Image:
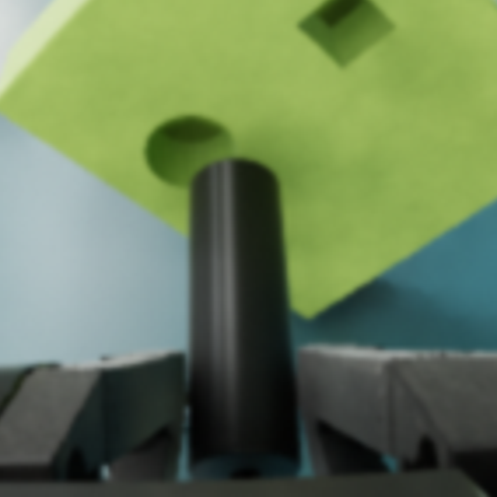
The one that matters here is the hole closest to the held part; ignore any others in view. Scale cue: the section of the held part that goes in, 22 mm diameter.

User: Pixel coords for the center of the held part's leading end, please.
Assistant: (234, 188)
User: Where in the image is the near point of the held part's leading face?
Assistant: (234, 156)
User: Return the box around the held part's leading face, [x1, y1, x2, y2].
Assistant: [189, 156, 280, 217]
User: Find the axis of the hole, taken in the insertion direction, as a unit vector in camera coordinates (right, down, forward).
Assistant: [0.00, -0.76, 0.65]
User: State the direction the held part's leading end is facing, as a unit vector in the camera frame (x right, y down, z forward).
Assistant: [0.00, -0.84, 0.55]
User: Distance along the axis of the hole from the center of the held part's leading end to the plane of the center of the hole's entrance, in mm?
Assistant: 12.3 mm
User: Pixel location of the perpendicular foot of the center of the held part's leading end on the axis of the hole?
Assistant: (191, 184)
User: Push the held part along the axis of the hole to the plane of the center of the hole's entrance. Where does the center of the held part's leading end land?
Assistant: (232, 156)
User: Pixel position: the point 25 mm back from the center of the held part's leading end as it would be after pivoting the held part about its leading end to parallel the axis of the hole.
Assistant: (239, 262)
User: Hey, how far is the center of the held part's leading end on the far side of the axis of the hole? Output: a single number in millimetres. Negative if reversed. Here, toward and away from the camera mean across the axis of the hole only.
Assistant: +1.5
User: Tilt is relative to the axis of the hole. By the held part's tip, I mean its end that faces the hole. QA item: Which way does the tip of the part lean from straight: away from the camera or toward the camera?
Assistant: The tip leans 8° toward the camera.
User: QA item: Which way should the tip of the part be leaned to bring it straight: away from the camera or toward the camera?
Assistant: The tip should be leaned 8° away from the camera.
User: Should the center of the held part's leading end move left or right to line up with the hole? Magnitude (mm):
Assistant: 10.4 mm left
